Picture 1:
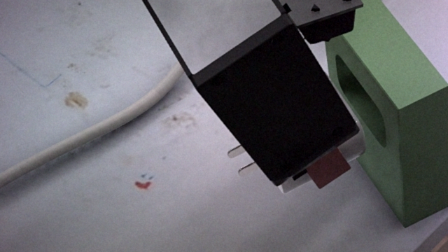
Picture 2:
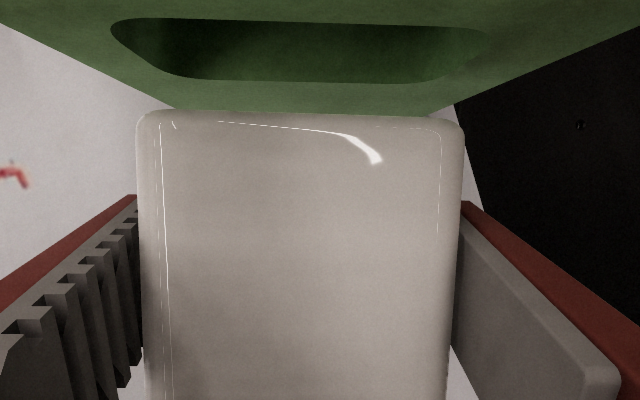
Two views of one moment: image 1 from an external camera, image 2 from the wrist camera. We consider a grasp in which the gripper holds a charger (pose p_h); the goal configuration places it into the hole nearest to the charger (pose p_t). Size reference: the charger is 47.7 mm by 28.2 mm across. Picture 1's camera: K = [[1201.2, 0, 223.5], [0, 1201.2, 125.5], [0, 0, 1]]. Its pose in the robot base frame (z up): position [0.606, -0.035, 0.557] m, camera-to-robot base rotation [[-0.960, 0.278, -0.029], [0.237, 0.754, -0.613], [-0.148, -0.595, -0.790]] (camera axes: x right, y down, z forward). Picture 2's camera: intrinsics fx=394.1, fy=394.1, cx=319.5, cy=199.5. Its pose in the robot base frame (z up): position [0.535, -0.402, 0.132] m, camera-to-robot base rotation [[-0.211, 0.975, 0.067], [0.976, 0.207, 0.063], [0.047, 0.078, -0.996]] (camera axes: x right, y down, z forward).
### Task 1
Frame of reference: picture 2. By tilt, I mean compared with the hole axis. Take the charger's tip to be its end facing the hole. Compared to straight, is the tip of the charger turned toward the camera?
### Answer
Yes

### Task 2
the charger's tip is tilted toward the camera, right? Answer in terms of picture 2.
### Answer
yes

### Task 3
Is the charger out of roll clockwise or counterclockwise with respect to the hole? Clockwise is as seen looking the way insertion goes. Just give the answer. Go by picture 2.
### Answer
Clockwise

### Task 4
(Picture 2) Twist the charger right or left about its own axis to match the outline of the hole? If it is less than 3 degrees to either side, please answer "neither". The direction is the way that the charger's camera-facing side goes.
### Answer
neither

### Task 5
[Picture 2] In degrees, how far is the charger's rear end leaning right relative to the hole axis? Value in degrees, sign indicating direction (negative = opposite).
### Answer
-1
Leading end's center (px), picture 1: [344, 109]
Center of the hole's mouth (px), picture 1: [360, 100]
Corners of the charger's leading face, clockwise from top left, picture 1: [320, 62], [364, 127], [369, 156], [326, 92]
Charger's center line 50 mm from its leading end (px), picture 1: [258, 153]
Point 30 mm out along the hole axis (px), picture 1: [308, 125]
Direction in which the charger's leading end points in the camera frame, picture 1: [0.89, -0.45, 0.10]
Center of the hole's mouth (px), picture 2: [304, 59]
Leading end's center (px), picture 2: [303, 118]
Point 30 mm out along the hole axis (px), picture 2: [302, 246]
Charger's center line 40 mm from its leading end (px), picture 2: [299, 350]
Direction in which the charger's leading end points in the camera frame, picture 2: [0.02, -0.99, -0.13]
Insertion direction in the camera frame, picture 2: [0.01, -1.00, -0.08]
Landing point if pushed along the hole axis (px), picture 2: [304, 61]
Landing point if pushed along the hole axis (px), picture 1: [360, 101]

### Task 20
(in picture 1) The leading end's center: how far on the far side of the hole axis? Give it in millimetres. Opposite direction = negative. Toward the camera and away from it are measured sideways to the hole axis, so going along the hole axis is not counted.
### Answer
0.6
